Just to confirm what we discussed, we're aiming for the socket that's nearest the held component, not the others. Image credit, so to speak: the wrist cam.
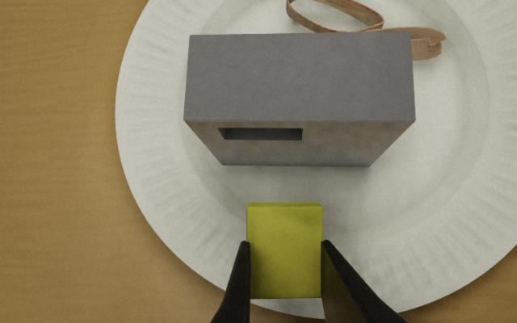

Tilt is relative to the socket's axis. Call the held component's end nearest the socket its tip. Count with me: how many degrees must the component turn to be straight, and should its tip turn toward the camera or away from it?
14 degrees, away from the camera.
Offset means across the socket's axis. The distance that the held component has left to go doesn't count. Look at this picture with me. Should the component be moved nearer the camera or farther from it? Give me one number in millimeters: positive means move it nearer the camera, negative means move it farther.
-7 mm
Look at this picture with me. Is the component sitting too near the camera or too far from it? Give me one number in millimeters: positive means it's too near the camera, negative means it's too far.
+7 mm
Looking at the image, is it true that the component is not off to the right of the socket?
No
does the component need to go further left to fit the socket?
yes
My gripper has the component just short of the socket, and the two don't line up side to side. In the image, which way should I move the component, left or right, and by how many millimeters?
Left, 9 mm
